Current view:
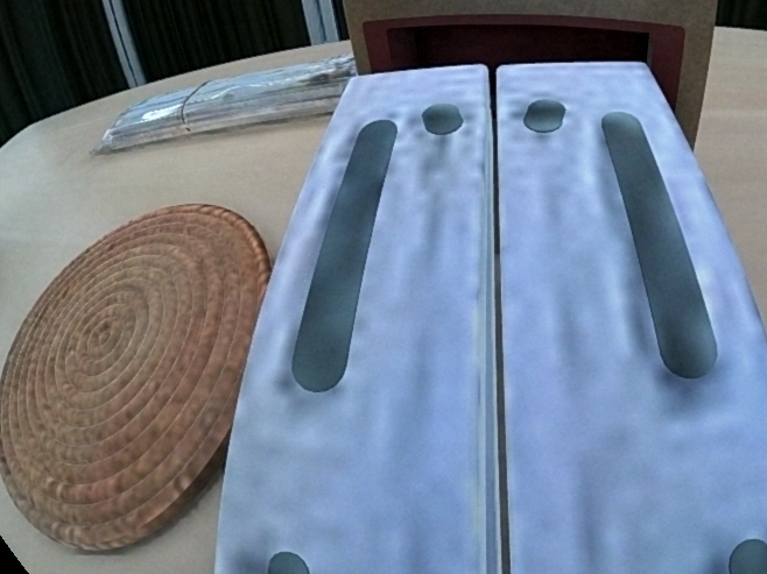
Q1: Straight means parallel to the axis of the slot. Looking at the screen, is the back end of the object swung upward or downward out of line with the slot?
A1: downward

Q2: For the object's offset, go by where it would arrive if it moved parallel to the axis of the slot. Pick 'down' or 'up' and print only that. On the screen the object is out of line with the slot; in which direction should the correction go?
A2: up

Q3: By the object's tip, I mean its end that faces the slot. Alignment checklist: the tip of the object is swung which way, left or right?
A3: left

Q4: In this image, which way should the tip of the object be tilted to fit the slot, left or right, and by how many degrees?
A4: Right, 16 degrees

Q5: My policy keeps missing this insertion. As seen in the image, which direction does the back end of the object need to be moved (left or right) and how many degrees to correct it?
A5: Left, 16 degrees

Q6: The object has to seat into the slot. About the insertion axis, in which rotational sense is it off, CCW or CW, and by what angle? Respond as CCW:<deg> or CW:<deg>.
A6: CW:3

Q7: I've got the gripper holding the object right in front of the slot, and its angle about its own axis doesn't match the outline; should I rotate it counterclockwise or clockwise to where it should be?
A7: Rotate it 3° counterclockwise.

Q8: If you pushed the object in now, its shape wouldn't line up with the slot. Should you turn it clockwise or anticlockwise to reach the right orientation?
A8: Turn it anticlockwise.
